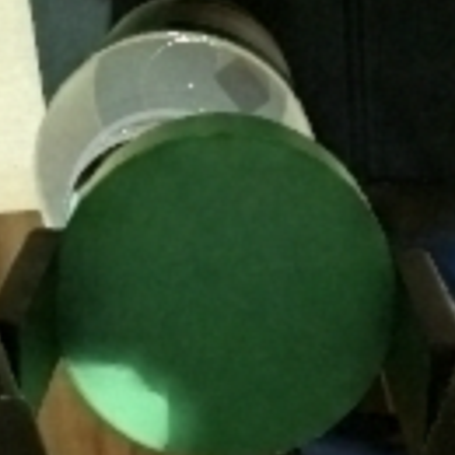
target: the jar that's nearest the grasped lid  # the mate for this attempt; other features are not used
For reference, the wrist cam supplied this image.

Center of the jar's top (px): (164, 231)
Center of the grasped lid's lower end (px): (221, 267)
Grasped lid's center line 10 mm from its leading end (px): (222, 287)
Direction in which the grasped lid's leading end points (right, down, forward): [0.01, -0.16, 0.99]
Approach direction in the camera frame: [0.03, -0.25, 0.97]
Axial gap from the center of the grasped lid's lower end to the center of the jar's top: 37.3 mm
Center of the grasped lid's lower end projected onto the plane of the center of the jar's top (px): (223, 199)

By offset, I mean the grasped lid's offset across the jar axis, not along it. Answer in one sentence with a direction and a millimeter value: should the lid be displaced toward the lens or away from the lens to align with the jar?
It should be displaced 9.7 mm away from the lens.

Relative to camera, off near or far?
Near

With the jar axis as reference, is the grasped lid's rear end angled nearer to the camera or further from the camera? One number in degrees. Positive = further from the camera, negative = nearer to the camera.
-5

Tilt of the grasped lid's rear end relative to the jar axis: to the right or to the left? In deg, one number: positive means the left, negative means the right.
0
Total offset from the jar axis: 16.2 mm
